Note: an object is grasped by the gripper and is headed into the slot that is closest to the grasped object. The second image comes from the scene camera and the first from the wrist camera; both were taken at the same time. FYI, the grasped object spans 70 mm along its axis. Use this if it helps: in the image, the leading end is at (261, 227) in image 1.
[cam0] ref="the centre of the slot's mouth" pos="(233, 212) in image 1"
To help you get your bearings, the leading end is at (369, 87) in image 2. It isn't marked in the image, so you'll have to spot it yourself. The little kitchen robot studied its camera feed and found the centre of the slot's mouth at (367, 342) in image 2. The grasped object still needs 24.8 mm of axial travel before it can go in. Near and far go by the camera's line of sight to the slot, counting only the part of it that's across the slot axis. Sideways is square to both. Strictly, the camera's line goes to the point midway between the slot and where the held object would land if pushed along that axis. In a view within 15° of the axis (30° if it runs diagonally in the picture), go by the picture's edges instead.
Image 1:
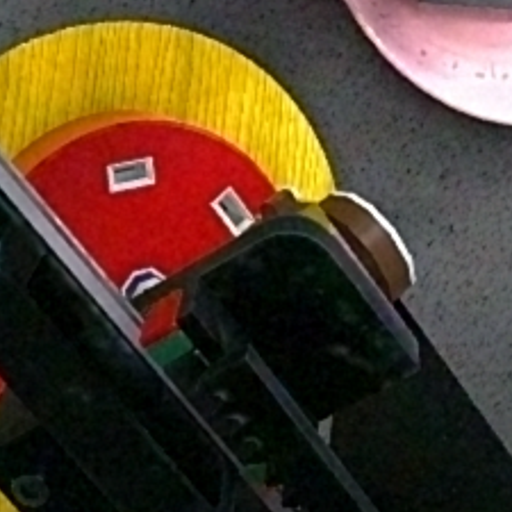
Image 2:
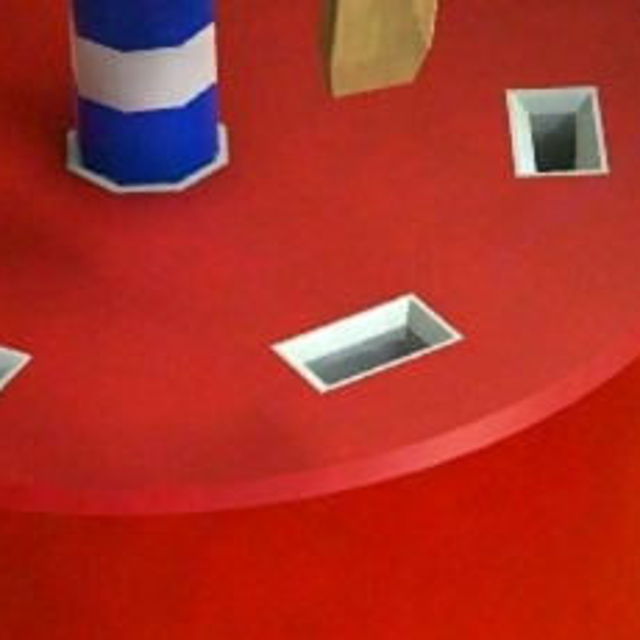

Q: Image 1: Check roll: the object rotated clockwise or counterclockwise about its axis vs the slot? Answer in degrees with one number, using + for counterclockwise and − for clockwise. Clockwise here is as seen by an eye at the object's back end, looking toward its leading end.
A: -7

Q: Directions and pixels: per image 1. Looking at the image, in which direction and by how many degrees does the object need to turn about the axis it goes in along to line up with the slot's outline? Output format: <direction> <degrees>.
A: counterclockwise 7

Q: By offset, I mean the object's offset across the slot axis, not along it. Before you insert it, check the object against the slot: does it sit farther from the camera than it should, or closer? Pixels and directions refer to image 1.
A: Closer

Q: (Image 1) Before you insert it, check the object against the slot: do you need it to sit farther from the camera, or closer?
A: Farther

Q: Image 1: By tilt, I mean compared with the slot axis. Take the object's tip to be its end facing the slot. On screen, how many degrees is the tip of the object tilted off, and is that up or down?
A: 7°, down

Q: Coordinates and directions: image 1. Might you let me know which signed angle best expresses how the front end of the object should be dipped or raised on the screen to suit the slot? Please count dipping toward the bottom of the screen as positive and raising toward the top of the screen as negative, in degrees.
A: -7°
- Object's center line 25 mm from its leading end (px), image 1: (299, 235)
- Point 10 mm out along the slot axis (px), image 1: (244, 218)
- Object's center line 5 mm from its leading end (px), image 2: (375, 36)
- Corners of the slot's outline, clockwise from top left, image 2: (288, 348), (408, 303), (446, 336), (325, 382)
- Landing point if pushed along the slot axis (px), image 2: (374, 339)
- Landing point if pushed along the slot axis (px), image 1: (231, 210)
